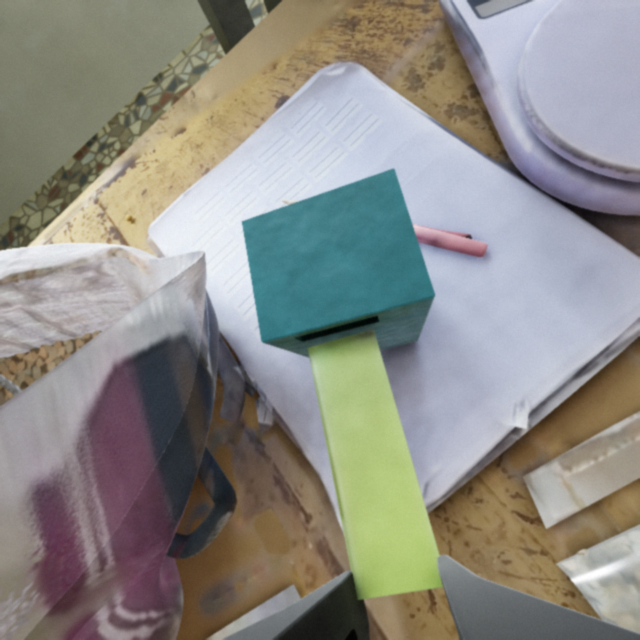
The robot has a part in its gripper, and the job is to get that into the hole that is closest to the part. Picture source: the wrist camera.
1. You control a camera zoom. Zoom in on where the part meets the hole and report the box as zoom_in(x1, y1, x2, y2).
zoom_in(140, 230, 530, 620)
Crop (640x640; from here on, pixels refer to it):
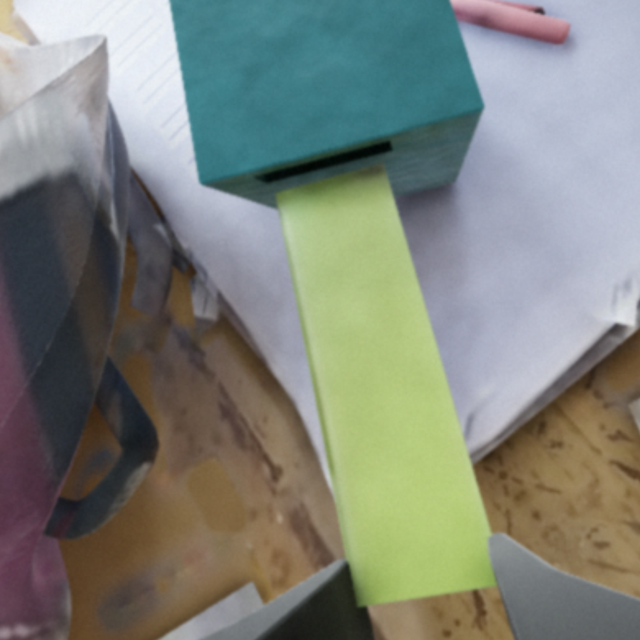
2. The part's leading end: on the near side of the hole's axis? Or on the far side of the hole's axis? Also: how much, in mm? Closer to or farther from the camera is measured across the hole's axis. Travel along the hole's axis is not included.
Far side, 2 mm
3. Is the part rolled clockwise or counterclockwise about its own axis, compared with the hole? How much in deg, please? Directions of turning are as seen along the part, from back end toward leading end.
Clockwise, 2°
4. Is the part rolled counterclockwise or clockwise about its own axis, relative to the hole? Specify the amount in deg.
Clockwise, 2°
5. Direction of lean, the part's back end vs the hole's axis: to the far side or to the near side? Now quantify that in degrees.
Near side, 9°
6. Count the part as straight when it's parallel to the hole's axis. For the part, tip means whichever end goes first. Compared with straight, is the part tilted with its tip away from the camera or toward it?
It's tilted with its tip away from the camera.
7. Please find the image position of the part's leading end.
(330, 181)
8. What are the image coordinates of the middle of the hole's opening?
(323, 163)
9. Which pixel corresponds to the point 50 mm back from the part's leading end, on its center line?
(388, 422)
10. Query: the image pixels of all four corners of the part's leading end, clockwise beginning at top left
(274, 193), (383, 162), (385, 169), (280, 198)
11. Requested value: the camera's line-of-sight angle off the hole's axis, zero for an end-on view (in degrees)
78°
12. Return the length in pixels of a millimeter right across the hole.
4.4
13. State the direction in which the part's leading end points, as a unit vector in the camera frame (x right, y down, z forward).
[-0.20, -0.90, 0.40]
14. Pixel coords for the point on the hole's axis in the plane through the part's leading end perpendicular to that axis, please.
(327, 180)
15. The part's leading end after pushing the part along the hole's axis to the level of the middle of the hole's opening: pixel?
(326, 164)
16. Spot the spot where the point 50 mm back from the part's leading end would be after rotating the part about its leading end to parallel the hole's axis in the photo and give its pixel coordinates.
(384, 416)
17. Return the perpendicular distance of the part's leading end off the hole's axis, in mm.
2 mm
